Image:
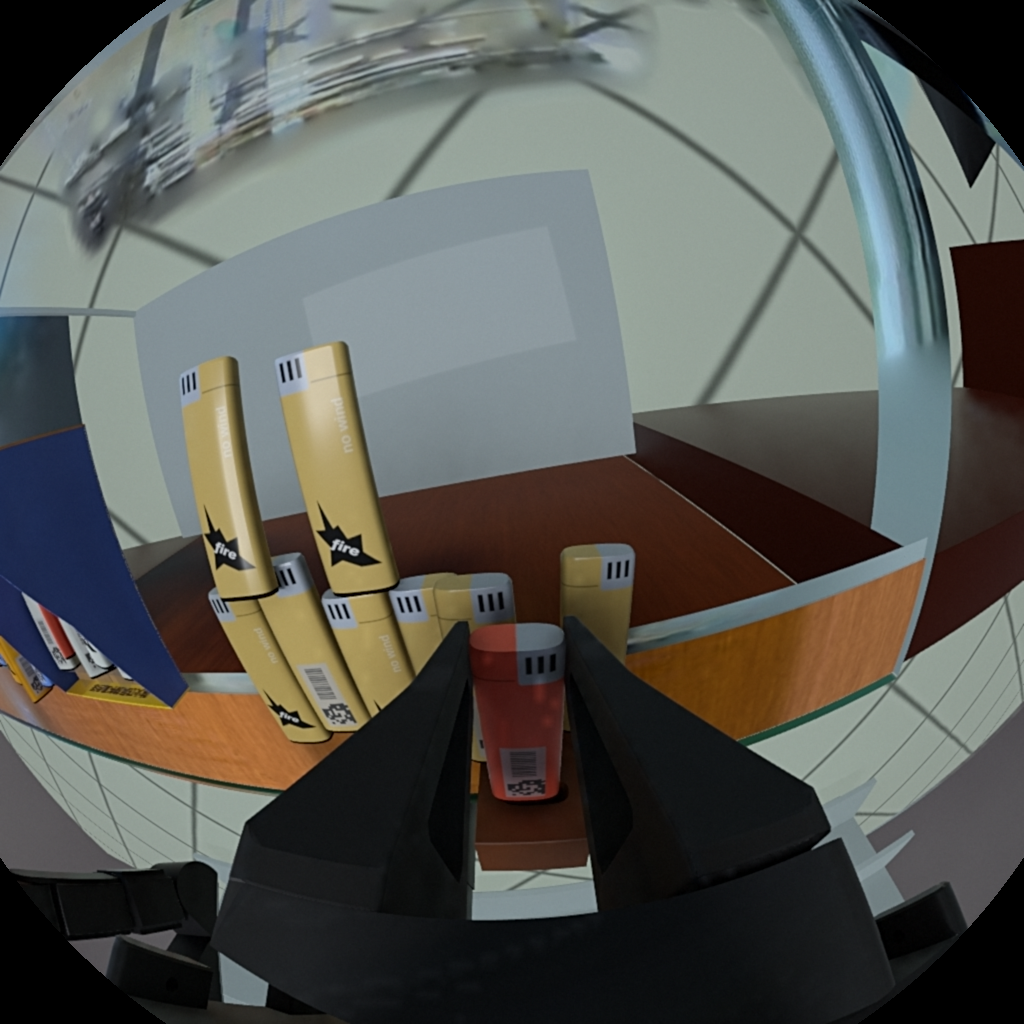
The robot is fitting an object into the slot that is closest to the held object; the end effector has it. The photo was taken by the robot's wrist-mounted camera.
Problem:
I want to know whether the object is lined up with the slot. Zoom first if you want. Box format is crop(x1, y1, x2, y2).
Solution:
crop(380, 590, 650, 860)
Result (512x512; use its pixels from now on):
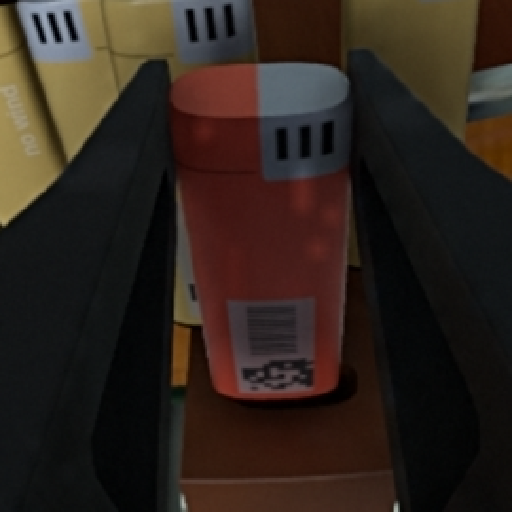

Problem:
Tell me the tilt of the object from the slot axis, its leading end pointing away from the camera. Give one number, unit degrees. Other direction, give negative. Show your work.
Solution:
Leading end at x=276, y=378
50 mm back along its center line: x=267, y=232
If it were straight, that would be at x=265, y=207
The difference has a component of 24.1 px nearer to the camera
At about 4.3 px/mm, that's 24.1 / 4.3 = 5.6 mm
Its back end leans asin(5.6 / 50) = 6° that way, so its leading end points further from the camera
=> 6

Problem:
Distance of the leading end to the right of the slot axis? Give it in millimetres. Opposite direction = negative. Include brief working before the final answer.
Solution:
Leading end at x=276, y=378, slot at x=293, y=384
Gap along the axis ≈ 2.8 mm
Pushed straight in, it lands at x=276, y=386
Its miss has a component of 17.0 px to the left
Scale that way ≈ 5.0 px/mm
Offset = 17.0 / 5.0 = 3.4 mm
=> -3.4

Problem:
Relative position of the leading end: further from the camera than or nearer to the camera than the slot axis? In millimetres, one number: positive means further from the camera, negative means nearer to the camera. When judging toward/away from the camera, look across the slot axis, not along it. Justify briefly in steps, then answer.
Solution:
Leading end at x=276, y=378, slot at x=293, y=384
Gap along the axis ≈ 2.8 mm
Pushed straight in, it lands at x=276, y=386
Its miss has a component of 1.0 px nearer to the camera
Scale that way ≈ 3.85 px/mm
Offset = 1.0 / 3.85 = 0.3 mm
=> -0.3
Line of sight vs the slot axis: 34 degrees
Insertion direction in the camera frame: [0.05, 0.95, 0.31]
